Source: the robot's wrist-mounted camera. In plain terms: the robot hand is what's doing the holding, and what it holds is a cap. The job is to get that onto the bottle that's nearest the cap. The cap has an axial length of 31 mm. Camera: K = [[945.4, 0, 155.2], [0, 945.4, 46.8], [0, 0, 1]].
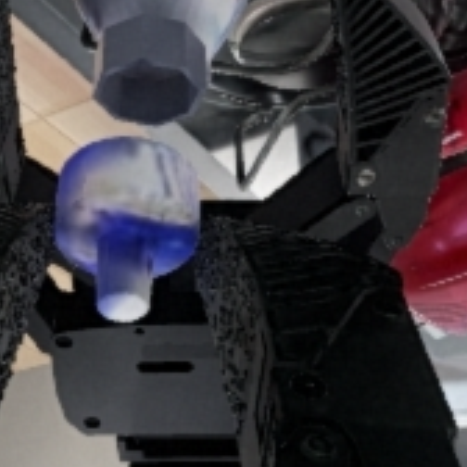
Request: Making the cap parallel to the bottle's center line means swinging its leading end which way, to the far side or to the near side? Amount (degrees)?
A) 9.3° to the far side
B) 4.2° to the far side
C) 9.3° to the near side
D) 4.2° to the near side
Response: C
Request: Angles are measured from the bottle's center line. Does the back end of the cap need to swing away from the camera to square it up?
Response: Yes
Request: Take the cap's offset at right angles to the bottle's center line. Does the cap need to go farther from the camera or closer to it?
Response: Closer to the camera, by 11.5 mm.
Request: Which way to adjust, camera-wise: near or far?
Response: Near.
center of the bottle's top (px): (149,94)
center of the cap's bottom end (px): (128,182)
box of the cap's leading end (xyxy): [59, 134, 198, 225]
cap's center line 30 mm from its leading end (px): (122,303)
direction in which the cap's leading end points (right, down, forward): [0.02, -0.66, 0.75]
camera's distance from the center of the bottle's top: 20.4 cm
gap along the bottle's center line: 15.0 mm
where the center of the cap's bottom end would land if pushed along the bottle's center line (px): (131,124)
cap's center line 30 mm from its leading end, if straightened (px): (123,316)
